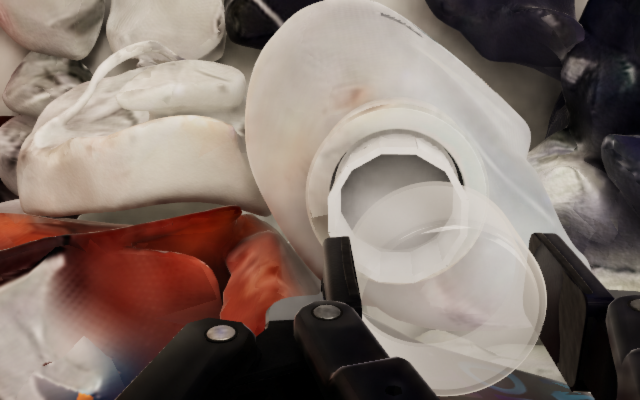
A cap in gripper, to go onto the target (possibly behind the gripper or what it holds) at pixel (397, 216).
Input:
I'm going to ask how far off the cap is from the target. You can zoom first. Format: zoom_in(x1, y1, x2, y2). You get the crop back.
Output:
zoom_in(260, 20, 640, 400)
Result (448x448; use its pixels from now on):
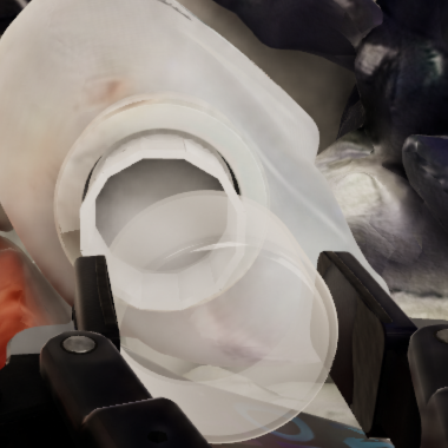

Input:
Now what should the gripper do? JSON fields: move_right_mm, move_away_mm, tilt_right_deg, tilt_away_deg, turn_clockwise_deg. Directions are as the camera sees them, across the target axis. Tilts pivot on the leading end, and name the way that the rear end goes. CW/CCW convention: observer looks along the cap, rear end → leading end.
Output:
{"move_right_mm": -7.2, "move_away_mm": -10.3, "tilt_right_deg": -6, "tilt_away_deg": -6, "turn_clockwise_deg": 0}
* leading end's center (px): (201, 291)
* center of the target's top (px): (162, 231)
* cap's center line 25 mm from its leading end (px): (225, 344)
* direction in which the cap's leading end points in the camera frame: [-0.02, -0.30, 0.95]
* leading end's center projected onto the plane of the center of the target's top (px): (197, 270)
